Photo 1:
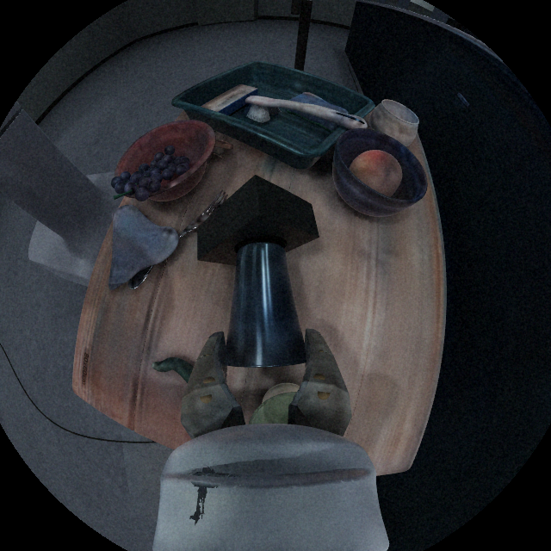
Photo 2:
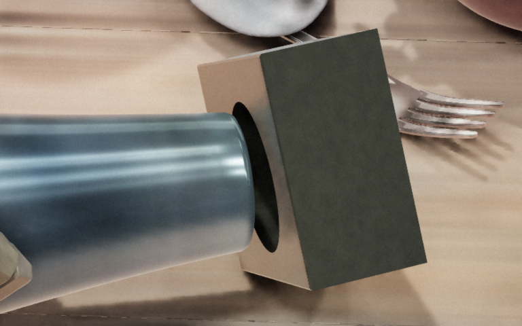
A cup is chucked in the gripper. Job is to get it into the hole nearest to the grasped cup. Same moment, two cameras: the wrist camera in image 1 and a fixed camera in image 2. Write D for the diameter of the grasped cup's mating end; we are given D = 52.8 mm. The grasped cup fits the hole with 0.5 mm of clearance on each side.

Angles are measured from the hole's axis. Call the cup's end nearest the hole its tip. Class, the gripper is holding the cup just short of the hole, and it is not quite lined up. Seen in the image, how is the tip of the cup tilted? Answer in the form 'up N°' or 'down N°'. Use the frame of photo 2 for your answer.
down 6°
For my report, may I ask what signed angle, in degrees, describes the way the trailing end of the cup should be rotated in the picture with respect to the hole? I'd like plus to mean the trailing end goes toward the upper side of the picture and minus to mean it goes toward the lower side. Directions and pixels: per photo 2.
-6°
